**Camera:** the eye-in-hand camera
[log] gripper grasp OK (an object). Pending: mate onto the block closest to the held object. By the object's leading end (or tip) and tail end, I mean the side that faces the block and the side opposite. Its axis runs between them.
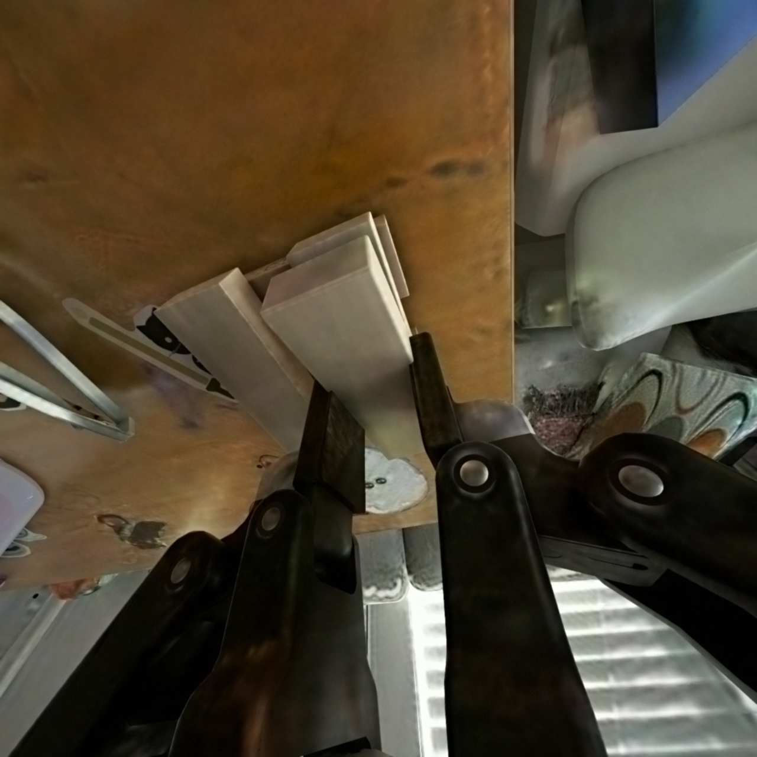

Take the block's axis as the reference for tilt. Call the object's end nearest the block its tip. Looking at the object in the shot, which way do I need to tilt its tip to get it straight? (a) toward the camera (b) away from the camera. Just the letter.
b
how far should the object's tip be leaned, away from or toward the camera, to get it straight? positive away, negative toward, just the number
+10°
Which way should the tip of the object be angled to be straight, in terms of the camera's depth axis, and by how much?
Away from the camera, 10°
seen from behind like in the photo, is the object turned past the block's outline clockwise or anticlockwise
anticlockwise
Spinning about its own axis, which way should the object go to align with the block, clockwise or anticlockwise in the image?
It should go clockwise.
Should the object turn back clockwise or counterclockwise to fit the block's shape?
clockwise
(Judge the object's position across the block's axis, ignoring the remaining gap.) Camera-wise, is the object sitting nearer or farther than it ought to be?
nearer
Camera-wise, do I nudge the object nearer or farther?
farther
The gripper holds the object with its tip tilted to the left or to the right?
The tip is tilted to the left.
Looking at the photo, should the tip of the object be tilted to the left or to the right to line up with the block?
To the right.
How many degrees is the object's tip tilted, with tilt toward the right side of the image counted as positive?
-3°
